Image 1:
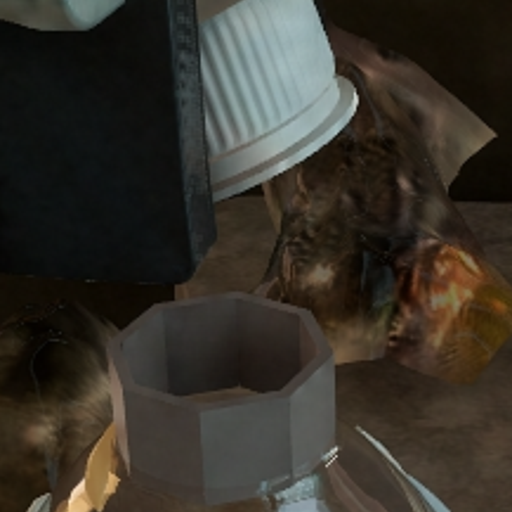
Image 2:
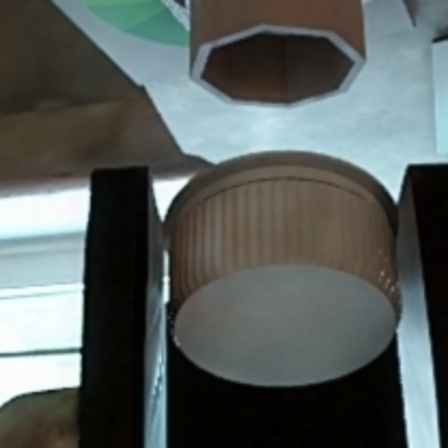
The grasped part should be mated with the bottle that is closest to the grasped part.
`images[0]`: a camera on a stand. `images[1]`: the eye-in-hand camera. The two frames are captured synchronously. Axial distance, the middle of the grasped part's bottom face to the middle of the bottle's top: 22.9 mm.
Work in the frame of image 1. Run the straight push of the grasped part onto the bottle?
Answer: Not yet. Swing the grasped part's rear end 18 degrees right and 7 degrees to the near side, pivoting on its leading end. Move the grasped part 0.5 mm left. Then push it straight on.
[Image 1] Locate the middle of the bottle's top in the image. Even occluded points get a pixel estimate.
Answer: (219, 348)
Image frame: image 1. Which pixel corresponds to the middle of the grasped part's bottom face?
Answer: (212, 152)
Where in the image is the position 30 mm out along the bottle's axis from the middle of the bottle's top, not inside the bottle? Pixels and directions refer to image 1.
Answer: (203, 84)
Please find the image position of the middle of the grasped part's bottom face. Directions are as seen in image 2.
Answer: (280, 229)
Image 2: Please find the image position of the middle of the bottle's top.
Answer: (277, 69)
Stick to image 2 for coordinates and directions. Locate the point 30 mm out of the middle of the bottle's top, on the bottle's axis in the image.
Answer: (284, 280)
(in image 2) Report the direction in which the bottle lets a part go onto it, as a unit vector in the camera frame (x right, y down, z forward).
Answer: [-0.03, -0.95, 0.32]
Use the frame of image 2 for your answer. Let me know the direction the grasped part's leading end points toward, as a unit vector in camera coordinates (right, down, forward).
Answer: [-0.03, -0.79, 0.61]
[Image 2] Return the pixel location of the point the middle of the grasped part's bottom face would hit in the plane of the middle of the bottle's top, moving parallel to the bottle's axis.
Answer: (275, 72)
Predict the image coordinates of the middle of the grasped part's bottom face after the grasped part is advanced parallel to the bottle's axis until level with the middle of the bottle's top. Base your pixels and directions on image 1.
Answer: (224, 349)
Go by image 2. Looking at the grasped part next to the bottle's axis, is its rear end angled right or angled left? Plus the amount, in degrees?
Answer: right, 1 degree
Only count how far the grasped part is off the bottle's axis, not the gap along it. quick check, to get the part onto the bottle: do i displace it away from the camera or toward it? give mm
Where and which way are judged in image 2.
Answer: toward the camera, 0.6 mm
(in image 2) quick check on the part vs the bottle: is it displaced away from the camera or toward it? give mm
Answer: away from the camera, 0.6 mm
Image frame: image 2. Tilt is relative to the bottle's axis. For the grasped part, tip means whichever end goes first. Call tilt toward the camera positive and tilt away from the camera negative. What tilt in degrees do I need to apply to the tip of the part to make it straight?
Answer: +19°
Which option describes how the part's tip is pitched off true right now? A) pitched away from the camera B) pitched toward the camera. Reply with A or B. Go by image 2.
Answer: A
